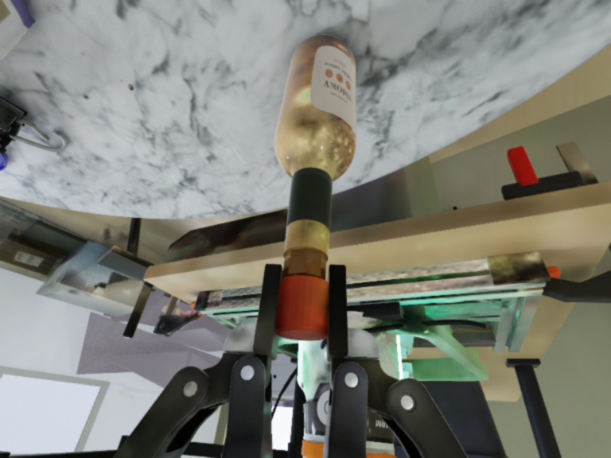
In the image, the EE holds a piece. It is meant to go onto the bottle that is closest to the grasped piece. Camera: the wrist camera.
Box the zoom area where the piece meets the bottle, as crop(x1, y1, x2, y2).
crop(260, 250, 360, 350)
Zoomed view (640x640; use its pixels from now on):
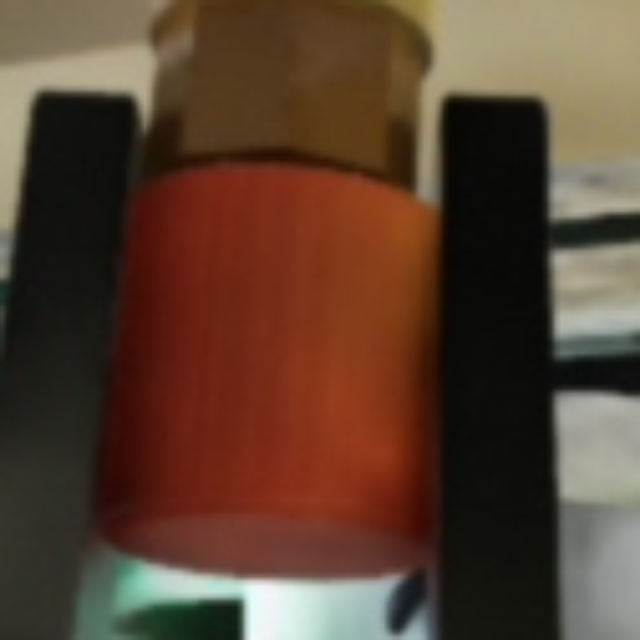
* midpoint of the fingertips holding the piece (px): x=294, y=147
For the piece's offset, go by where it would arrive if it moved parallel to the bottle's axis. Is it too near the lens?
No
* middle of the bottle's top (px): x=279, y=204
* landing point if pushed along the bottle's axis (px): x=290, y=217
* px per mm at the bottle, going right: 14.6
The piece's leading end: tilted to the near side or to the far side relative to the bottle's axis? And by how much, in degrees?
near side, 1 deg
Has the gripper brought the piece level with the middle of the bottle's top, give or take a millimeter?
yes
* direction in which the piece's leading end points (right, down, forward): [0.07, -0.85, 0.53]
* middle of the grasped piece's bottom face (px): x=289, y=227
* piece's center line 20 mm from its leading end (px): x=267, y=525
